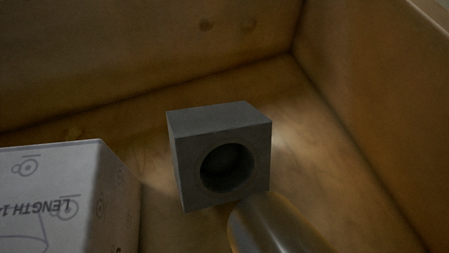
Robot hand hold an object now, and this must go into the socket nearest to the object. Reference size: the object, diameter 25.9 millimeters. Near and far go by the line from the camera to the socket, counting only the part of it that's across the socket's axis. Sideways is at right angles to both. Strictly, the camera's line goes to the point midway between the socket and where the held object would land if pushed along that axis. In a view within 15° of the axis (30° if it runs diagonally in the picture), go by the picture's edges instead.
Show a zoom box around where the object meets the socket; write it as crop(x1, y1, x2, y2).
crop(160, 53, 360, 253)
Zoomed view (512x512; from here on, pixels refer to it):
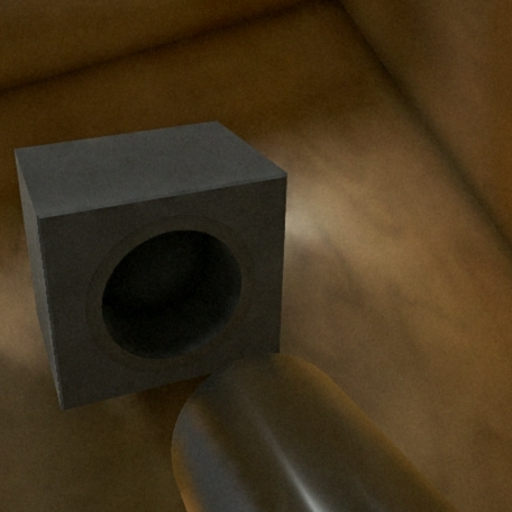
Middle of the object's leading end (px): [256, 434]
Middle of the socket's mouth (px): [173, 297]
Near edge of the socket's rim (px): [140, 243]
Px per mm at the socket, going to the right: 5.5
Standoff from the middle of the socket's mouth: 32 mm
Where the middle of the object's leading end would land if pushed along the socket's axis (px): [182, 313]
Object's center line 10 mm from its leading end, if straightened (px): [290, 488]
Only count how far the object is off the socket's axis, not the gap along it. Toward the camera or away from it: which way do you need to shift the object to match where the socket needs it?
Toward
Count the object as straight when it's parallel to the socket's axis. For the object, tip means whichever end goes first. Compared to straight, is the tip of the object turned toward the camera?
No
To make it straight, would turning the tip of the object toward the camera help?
Yes
